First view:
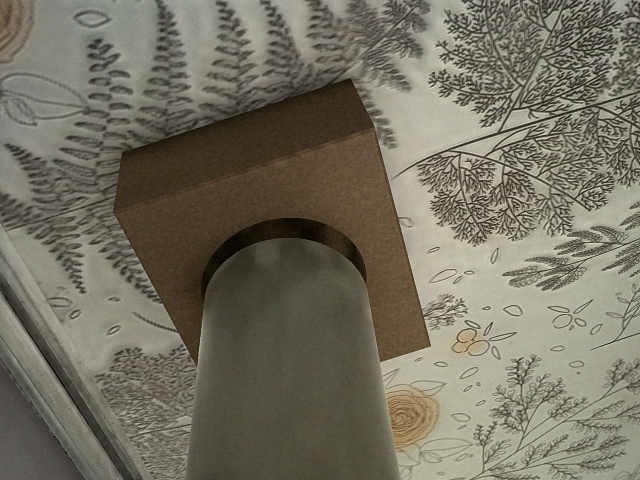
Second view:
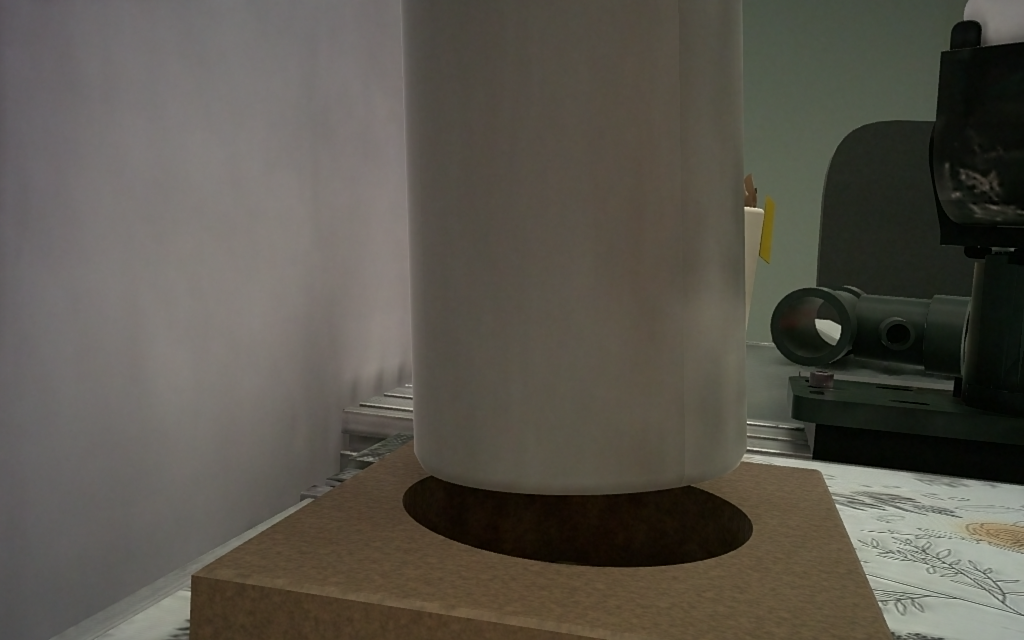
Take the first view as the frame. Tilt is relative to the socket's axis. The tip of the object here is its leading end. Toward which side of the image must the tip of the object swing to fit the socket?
Left

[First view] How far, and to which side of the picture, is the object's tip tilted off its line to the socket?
5° to the right
